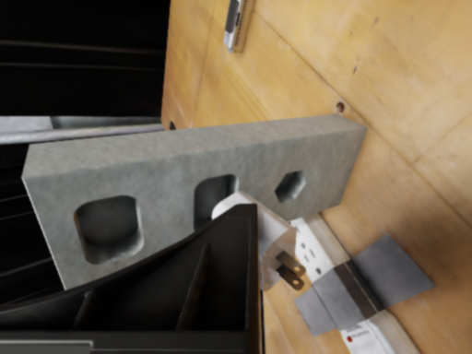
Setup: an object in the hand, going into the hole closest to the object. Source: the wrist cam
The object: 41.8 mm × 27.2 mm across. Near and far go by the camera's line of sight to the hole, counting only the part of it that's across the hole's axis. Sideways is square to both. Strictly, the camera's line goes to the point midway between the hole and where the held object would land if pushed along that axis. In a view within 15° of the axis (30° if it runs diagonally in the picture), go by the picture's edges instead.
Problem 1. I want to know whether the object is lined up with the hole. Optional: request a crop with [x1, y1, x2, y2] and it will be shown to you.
[130, 130, 340, 340]
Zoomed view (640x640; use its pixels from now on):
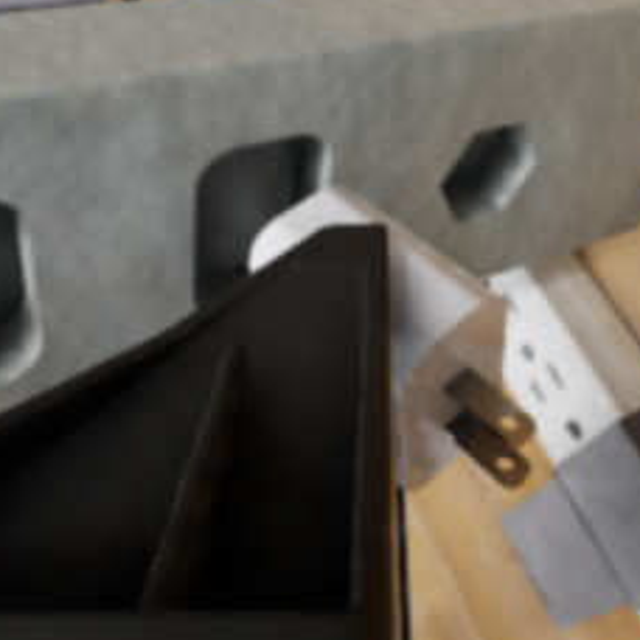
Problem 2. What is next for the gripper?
Tilt the object's back end 10.1 degrees left and 5.0 degrees toward the camera, pivoting on its leading end. Turn it 12.9 degrees clockwise, as seen from its back end. Move the object 2.3 mm left and 3.1 mm toward the camera. Then guide it straight in.
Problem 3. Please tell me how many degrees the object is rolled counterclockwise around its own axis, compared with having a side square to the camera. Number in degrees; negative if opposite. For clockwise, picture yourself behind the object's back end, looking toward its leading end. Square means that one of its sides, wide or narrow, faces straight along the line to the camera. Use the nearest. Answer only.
-26.4
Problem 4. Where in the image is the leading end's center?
[309, 275]
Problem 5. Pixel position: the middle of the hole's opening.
[262, 230]
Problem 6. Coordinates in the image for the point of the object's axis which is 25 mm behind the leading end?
[391, 344]
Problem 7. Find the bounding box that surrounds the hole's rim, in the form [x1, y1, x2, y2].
[194, 134, 331, 317]
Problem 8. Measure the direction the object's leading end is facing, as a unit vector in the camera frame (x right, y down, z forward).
[-0.64, -0.43, 0.64]
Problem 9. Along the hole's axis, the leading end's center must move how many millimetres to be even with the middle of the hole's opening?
16.1 mm
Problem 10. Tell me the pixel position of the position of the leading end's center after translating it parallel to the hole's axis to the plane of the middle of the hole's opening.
[276, 232]
